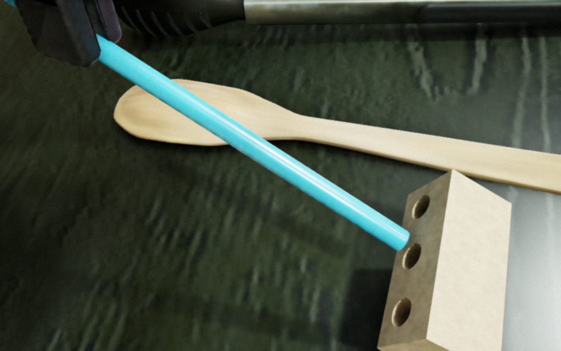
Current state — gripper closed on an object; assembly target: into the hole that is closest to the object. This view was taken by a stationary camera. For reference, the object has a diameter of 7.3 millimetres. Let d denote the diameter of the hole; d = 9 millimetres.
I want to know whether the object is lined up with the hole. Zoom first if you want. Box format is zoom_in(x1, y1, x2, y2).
zoom_in(330, 180, 450, 300)
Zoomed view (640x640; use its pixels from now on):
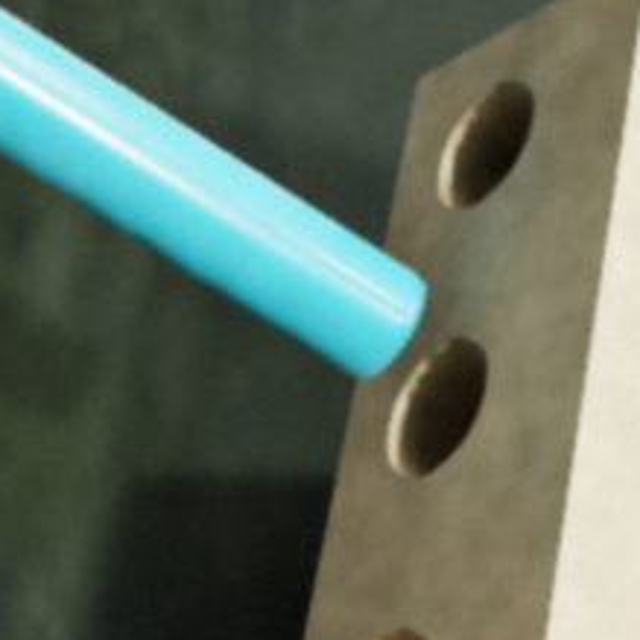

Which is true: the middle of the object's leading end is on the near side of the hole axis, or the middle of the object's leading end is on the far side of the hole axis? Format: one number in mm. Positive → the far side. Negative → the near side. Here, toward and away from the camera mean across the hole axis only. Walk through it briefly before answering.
Leading end at x=397, y=334, hole at x=436, y=407
Gap along the axis ≈ 2.9 mm
Pushed straight in, it lands at x=436, y=355
Its miss has a component of 23.8 px to the far side
Scale that way ≈ 8.6 px/mm
Offset = 23.8 / 8.6 = 2.8 mm
Answer: 2.8

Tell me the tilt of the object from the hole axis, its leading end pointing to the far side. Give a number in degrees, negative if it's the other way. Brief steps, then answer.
If it were straight, the object would be seen about 62° from end-on
It's seen about 74° from end-on
Its back end leans 74 - 62 = 12° to the far side, so its leading end points to the near side
Answer: -12

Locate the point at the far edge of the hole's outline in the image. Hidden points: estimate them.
x=402, y=388

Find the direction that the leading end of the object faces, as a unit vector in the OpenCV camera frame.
[0.84, 0.54, 0.01]

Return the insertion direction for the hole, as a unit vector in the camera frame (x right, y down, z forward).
[0.86, 0.46, 0.21]

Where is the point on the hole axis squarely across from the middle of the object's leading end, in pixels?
x=396, y=385
